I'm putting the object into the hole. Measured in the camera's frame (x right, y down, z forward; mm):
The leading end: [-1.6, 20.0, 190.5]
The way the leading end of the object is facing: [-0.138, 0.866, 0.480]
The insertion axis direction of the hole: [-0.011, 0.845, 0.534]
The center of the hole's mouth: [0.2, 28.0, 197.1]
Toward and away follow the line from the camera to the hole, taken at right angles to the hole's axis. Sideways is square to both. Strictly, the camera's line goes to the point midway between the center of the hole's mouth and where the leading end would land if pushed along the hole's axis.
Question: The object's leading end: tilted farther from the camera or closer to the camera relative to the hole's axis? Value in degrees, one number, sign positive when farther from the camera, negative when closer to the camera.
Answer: -3

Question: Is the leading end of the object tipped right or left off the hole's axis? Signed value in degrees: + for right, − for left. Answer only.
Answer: -7

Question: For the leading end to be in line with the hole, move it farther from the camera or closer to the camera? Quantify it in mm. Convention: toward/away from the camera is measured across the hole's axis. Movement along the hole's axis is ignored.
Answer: 1 mm farther

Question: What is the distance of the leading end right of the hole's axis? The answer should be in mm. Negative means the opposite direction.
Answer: -2
